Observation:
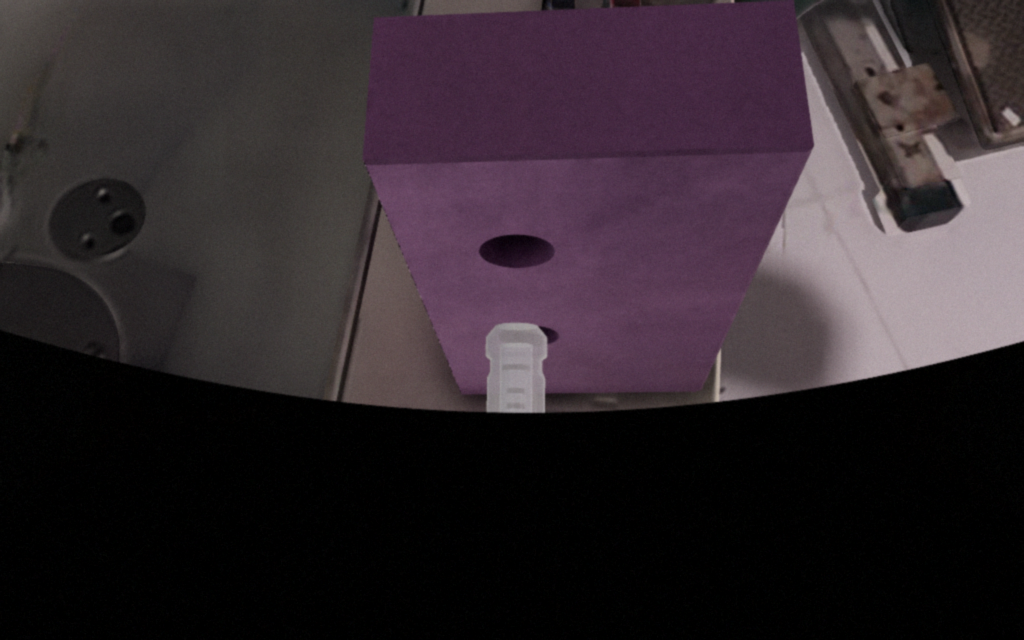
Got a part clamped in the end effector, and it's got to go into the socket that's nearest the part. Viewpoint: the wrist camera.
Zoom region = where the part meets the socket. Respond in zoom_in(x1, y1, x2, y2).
zoom_in(400, 220, 630, 450)
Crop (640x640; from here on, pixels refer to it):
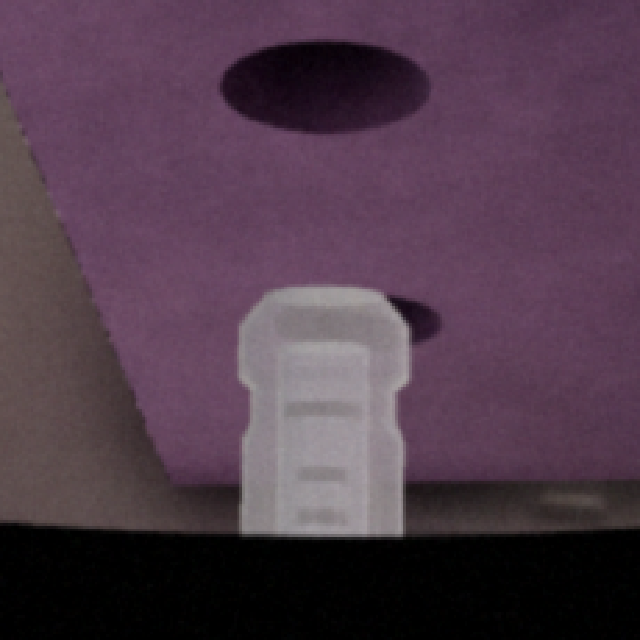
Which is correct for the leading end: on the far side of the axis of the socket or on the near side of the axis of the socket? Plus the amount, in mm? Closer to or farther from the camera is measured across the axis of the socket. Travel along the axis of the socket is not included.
6.3 mm to the far side
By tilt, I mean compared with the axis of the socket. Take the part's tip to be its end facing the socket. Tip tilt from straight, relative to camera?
11° toward the camera.
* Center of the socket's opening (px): x=325, y=88
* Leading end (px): x=324, y=296
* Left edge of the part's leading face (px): x=244, y=295
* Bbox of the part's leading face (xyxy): [244, 282, 405, 310]
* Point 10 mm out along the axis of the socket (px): x=324, y=248
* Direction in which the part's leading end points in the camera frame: [0.01, -0.98, 0.18]
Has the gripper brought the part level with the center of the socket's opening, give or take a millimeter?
No
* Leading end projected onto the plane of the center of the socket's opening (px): x=325, y=134
